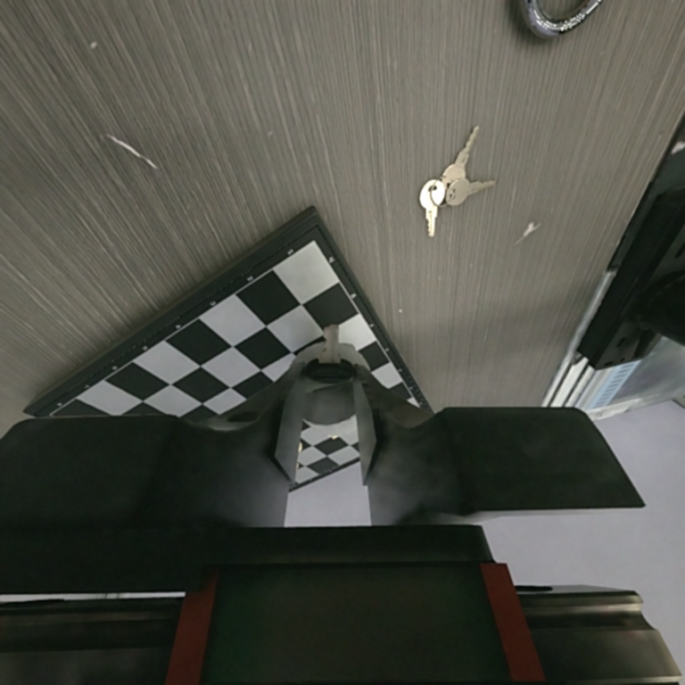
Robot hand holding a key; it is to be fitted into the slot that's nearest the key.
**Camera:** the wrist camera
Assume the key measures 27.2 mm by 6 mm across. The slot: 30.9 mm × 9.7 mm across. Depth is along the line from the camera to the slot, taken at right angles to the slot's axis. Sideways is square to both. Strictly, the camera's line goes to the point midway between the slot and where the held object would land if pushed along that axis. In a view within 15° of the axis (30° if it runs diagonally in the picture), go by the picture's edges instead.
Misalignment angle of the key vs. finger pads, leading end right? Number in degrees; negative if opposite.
-1
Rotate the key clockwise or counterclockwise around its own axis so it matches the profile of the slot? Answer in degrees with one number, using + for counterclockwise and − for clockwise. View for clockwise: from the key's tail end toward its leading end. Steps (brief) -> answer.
Across its leading end, its midline runs from (315, 379) to (343, 379)
Matched to the slot, that would run from (315, 381) to (343, 376)
So it's rolled about 11° clockwise
Final answer: 11
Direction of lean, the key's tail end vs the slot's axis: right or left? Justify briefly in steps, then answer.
Leading end at (329, 379)
50 mm back along its center line: (329, 342)
If it were straight, that would be at (314, 342)
The difference has a component of 13.9 px right
At about 2.31 px/mm, that's 13.9 / 2.31 = 6.0 mm
Its tail end leans asin(6.0 / 50) = 7° that way, so its leading end points left
Final answer: right
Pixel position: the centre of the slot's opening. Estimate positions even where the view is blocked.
(327, 380)
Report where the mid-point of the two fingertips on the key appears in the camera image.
(329, 361)
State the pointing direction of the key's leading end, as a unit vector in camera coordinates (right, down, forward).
[-0.05, 0.44, 0.89]
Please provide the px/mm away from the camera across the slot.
1.6
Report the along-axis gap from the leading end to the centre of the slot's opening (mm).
1.7
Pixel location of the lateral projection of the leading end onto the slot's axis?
(326, 379)
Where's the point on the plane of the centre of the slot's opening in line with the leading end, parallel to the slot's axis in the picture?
(329, 380)
